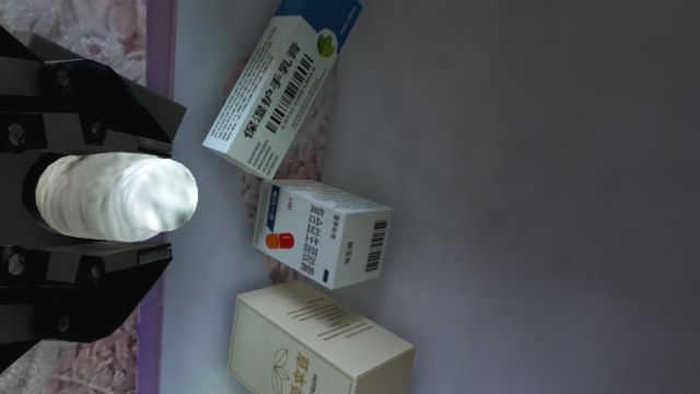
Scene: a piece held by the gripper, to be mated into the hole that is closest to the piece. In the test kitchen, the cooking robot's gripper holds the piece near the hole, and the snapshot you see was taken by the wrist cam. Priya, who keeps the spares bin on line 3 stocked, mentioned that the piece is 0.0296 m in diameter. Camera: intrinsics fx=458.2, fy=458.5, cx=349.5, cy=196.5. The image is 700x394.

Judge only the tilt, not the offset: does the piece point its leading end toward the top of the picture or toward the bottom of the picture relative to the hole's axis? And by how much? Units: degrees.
11.9° down
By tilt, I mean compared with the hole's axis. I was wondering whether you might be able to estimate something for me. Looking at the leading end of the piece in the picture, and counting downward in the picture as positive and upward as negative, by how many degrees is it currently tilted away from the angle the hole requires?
+11.9°
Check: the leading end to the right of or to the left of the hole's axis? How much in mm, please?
1.6 mm left
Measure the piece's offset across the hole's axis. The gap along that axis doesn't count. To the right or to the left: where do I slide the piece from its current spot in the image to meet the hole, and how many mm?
To the right, 1.6 mm
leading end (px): x=78, y=195
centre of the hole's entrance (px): x=79, y=190
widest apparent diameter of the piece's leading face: 85 px
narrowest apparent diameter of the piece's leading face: 80 px
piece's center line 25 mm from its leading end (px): x=115, y=195
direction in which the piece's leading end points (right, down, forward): [-0.82, 0.00, 0.57]
